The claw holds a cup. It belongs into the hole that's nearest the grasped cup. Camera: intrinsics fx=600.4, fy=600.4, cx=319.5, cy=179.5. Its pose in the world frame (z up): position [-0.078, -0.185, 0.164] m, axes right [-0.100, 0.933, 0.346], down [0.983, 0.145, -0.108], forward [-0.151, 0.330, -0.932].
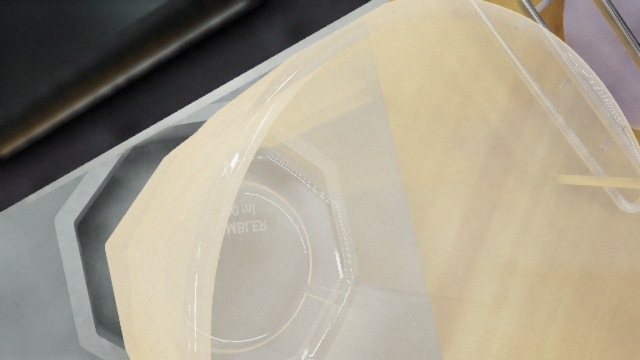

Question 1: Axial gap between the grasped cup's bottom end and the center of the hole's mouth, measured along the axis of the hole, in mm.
Hard to tell when looking along the axis: roughly 0 to 14 mm. A look from the side would settle it.

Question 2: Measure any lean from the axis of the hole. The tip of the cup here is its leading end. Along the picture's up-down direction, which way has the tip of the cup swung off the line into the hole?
Upward

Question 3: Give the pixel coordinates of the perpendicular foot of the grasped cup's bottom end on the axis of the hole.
(224, 246)

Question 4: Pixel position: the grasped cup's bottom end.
(235, 265)

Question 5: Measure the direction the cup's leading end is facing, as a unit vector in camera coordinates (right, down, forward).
[-0.50, 0.06, 0.86]

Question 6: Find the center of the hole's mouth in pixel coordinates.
(219, 246)

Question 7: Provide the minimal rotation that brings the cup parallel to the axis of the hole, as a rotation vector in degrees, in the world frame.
[10, -1, 0]

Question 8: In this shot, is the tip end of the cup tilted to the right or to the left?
It's tilted to the left.

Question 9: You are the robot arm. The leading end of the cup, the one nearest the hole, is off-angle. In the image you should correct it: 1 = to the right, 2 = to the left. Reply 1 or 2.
1

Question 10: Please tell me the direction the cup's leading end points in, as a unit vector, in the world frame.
[-0.02, -0.17, -0.98]

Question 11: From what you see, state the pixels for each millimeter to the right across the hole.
3.6

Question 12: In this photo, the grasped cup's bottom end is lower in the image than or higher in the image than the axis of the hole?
Lower

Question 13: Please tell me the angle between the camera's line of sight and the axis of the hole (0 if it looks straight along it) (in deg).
11 degrees

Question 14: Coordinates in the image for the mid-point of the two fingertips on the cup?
(400, 259)

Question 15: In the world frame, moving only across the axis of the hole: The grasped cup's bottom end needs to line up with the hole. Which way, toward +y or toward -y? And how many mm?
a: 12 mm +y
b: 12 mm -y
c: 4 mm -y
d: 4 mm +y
c

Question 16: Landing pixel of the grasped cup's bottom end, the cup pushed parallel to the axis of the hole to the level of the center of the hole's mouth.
(229, 264)

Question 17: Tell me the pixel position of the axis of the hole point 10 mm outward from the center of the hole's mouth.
(226, 246)

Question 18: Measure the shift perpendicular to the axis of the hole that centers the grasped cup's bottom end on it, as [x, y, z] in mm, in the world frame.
[-4.7, -3.5, 0.0]

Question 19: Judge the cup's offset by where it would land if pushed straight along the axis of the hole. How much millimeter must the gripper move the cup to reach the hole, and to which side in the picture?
3 mm to the left

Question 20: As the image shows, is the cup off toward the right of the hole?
Yes
